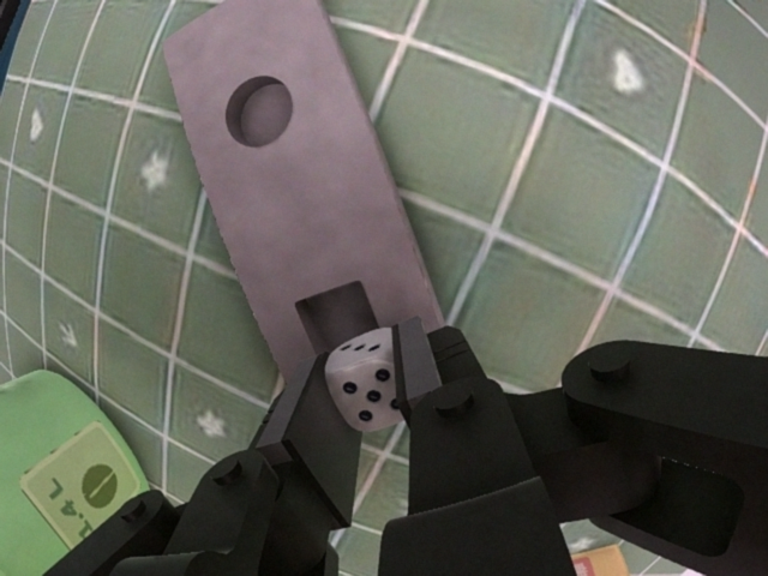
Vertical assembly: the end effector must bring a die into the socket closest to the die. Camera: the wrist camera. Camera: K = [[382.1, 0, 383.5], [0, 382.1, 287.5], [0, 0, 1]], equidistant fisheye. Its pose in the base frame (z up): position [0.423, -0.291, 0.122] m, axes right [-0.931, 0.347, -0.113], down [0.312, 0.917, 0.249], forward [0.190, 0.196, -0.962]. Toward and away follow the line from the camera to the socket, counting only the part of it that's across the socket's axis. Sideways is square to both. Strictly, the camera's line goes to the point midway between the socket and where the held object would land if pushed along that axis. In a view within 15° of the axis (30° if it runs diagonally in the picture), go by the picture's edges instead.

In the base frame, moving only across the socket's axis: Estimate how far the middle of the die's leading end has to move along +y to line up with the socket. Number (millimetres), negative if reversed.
-7
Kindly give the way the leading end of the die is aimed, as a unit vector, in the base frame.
[0.10, -0.02, -0.99]
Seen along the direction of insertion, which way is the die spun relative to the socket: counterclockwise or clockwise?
It's spun counterclockwise.
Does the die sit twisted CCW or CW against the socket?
It sits twisted 4° CCW.
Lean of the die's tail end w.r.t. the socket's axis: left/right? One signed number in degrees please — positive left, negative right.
-5
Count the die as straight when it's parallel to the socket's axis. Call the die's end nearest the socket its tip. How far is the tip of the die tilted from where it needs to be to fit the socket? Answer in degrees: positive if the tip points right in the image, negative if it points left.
-5°
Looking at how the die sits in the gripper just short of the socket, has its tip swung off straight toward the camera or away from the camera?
Its tip has swung 4° away from the camera.
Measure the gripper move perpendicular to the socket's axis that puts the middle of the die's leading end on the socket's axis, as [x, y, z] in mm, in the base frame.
[11.6, -7.4, 0.0]
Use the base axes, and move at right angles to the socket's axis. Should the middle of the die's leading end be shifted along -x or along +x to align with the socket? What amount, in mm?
12 mm +x
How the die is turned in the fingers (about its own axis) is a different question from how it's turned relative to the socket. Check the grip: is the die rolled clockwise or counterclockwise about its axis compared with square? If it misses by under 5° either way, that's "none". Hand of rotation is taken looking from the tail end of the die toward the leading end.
none
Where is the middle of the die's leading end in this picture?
(376, 363)
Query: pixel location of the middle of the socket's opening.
(339, 325)
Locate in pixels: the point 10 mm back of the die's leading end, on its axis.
(374, 381)
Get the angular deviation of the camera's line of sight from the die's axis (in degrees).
25
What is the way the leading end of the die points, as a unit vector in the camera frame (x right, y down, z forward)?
[0.01, -0.23, 0.97]
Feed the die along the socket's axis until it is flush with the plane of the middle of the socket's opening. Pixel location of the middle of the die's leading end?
(384, 336)
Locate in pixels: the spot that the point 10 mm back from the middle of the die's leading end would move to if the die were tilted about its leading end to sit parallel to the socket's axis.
(370, 381)
